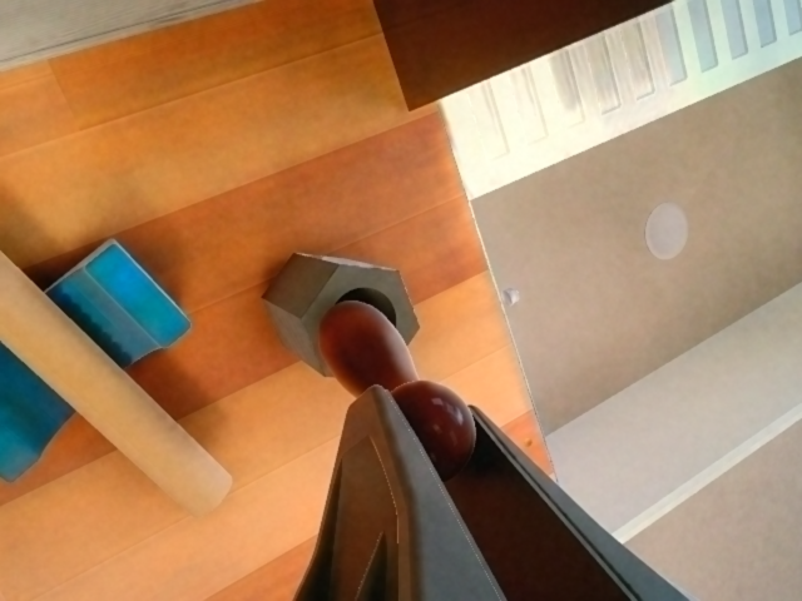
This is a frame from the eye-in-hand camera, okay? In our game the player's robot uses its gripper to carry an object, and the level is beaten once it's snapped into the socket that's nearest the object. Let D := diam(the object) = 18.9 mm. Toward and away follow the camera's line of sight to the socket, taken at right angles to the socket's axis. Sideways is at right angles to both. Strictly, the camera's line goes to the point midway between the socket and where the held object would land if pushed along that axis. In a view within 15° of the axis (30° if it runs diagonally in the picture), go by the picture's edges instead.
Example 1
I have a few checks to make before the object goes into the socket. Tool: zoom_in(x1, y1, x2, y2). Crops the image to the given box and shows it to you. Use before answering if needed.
zoom_in(240, 160, 520, 440)
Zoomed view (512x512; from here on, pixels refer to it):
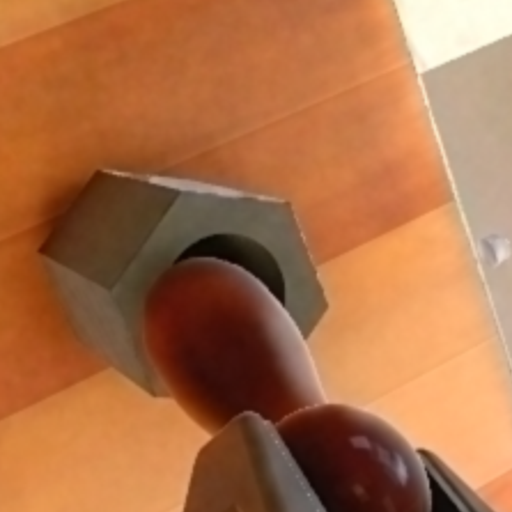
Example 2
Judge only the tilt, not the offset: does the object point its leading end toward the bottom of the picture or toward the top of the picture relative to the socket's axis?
up
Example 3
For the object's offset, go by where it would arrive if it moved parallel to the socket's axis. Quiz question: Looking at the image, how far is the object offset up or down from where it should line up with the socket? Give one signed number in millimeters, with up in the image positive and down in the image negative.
-3 mm
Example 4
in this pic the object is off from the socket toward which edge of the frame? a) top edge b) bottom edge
b
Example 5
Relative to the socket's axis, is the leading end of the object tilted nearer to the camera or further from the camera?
further
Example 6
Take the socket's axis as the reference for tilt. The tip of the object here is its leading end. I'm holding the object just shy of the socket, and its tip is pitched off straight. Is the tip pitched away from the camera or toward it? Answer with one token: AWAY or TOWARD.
AWAY
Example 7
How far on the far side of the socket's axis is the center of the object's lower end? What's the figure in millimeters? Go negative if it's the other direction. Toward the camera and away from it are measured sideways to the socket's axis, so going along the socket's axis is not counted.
-4
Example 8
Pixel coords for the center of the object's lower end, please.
(199, 312)
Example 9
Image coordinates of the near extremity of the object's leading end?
(146, 288)
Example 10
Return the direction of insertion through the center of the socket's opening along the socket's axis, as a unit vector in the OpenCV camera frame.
[-0.41, -0.13, 0.90]
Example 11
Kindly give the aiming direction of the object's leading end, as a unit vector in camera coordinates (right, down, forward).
[-0.28, -0.24, 0.93]
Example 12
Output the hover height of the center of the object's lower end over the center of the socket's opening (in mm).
4 mm
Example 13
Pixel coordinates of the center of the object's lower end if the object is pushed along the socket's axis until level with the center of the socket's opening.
(190, 308)
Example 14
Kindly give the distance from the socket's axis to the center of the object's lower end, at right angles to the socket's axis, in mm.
6 mm
